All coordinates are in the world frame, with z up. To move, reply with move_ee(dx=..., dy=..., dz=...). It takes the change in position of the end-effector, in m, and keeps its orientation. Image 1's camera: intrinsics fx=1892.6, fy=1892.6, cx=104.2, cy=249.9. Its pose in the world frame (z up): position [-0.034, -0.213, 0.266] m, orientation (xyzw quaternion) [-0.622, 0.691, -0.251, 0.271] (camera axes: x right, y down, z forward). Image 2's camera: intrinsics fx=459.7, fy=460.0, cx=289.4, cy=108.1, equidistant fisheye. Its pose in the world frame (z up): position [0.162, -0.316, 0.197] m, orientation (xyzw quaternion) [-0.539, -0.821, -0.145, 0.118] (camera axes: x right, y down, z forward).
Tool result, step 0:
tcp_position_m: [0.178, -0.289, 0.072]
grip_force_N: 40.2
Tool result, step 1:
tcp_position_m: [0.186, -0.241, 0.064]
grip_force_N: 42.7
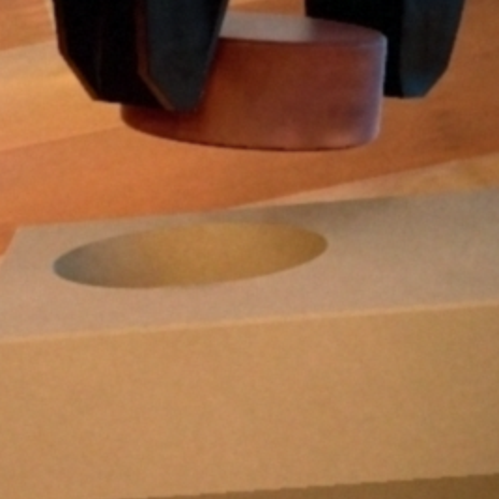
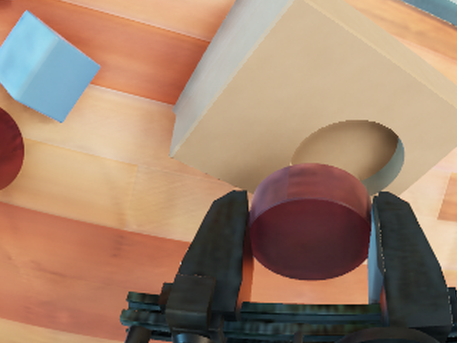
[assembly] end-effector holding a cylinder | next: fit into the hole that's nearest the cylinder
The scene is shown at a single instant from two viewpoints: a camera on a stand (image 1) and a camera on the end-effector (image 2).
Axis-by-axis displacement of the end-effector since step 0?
[0.008, 0.048, -0.008]

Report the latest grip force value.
42.7 N

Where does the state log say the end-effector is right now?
[0.186, -0.241, 0.064]

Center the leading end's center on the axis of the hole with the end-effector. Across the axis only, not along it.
move_ee(dx=-0.008, dy=0.012, dz=0.006)
